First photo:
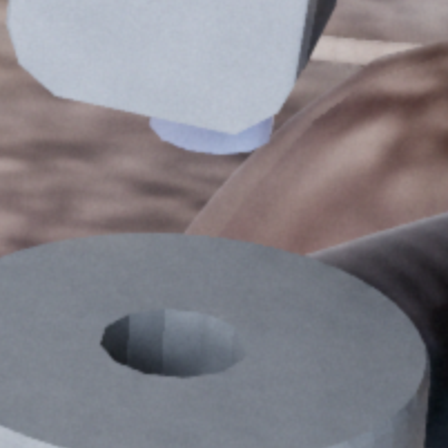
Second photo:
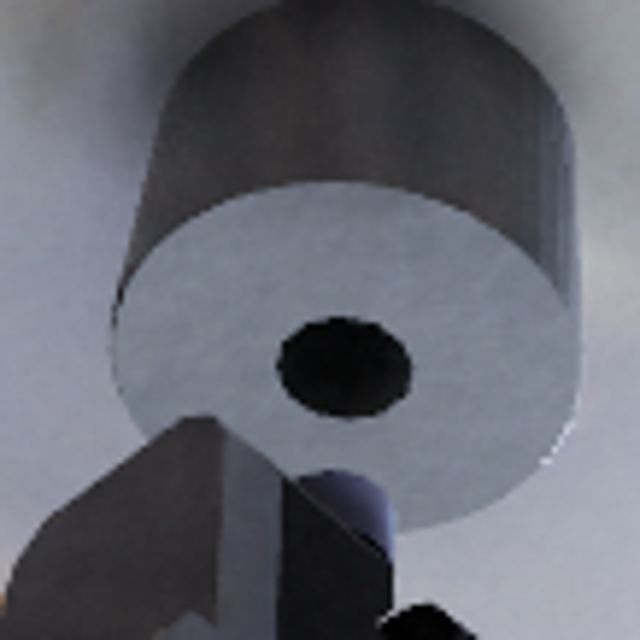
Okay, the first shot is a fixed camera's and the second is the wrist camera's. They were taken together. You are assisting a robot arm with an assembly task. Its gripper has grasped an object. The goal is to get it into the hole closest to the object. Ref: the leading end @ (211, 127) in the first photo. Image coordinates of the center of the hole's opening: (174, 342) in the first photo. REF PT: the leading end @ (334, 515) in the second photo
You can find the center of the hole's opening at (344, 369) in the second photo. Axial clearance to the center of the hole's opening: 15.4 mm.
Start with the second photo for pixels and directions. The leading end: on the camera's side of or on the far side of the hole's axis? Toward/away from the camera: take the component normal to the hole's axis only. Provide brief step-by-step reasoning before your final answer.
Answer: The second photo: leading end at (334, 515), hole at (344, 369)
The first photo: leading end at (211, 127), hole at (174, 342)
Let g be the gap along the axis, d the offset away from the second photo's camera, and s the offset to the right in the second photo
s ≈ 0.2 mm
In the second photo it looks 9.2 mm out along the axis: 0.68 g + 0.73 d = 9.2
In the first photo it looks 14.0 mm out along the axis: 0.89 g - 0.24 d - 0.39 s = 14.0
Solving: g = 15.4 mm, d = -1.7 mm
So: camera's side
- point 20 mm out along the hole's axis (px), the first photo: (190, 64)
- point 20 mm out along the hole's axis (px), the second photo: (323, 588)
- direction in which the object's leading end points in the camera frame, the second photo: [0.04, -0.50, 0.87]
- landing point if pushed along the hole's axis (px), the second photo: (349, 351)
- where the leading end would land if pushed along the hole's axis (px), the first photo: (198, 339)

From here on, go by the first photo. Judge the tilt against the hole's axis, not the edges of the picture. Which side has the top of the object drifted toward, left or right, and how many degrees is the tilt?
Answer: Right, 2°
